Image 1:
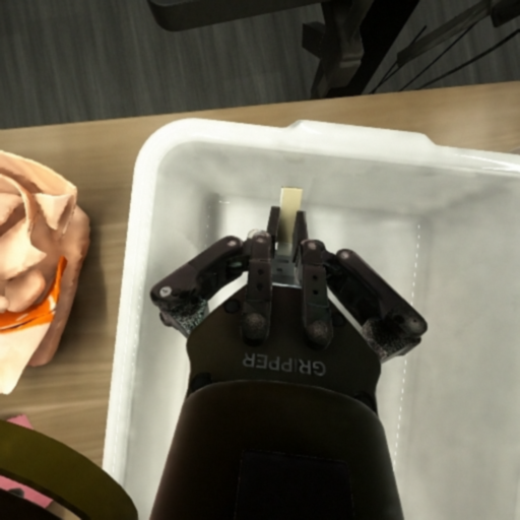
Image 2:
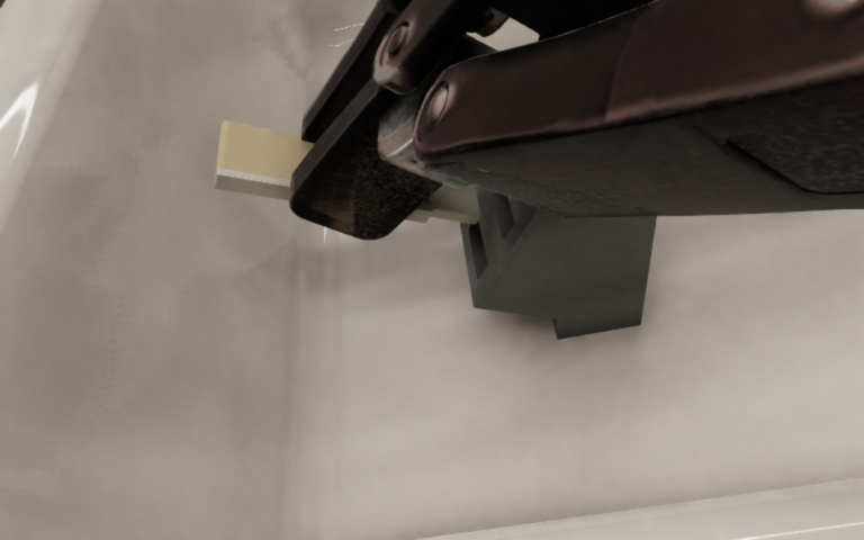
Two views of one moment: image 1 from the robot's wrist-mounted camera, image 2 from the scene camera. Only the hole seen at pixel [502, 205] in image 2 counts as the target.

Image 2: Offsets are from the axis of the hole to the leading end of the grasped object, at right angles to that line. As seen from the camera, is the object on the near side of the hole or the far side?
far

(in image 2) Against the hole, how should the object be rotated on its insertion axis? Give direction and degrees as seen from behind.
Anticlockwise 4°

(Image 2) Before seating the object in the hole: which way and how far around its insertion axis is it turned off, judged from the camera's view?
clockwise 4°

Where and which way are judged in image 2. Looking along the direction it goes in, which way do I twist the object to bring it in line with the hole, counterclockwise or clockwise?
Twist it 4° counterclockwise.

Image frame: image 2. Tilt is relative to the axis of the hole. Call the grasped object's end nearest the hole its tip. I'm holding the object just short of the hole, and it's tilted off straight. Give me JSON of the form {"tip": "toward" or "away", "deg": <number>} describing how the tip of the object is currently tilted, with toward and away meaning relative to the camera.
{"tip": "away", "deg": 2}

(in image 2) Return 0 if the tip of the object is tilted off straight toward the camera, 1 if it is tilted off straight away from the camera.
1

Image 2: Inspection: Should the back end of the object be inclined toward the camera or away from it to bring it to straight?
The back end should be inclined 2° away from the camera.
